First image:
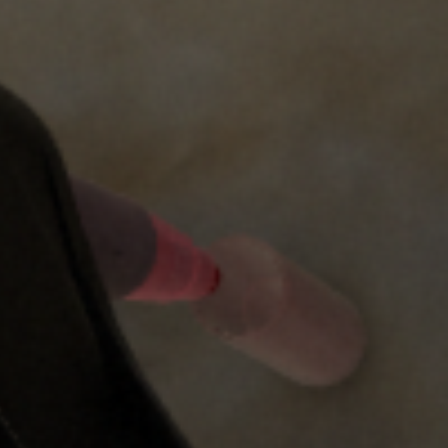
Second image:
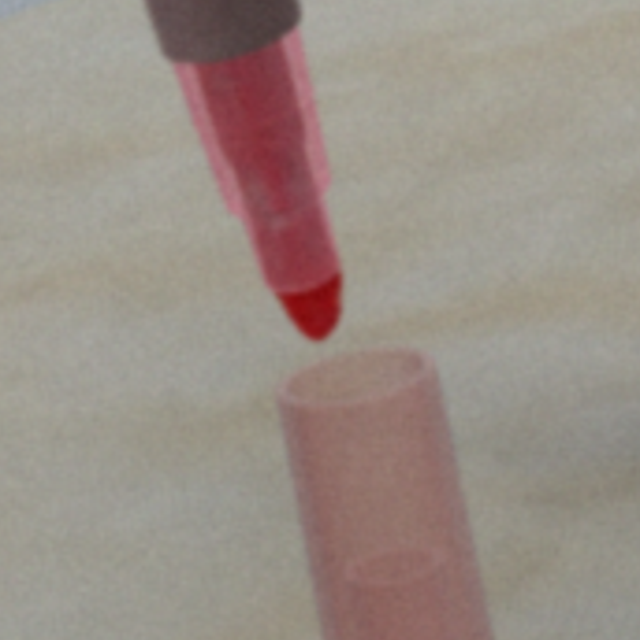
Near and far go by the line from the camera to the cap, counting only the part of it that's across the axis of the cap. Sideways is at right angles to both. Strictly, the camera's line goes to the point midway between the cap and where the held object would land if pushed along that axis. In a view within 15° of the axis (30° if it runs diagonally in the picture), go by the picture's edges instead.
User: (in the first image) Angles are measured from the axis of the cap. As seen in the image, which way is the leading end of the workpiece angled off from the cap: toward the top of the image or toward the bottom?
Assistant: top

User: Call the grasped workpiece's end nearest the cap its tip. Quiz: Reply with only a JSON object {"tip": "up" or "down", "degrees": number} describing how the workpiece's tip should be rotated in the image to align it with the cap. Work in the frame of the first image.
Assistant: {"tip": "down", "degrees": 6}

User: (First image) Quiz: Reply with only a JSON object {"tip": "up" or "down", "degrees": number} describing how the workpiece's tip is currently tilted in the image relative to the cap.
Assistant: {"tip": "up", "degrees": 6}

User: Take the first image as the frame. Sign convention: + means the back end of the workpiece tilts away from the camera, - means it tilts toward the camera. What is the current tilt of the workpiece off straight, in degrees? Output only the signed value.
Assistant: +4

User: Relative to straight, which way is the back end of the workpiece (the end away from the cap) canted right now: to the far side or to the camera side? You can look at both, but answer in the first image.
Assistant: Far side

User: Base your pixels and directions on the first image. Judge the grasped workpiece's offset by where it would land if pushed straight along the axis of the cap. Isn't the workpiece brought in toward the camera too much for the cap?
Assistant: No

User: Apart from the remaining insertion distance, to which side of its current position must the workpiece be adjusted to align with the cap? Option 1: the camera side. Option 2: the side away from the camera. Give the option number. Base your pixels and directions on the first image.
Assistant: 1

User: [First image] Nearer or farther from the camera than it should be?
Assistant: farther
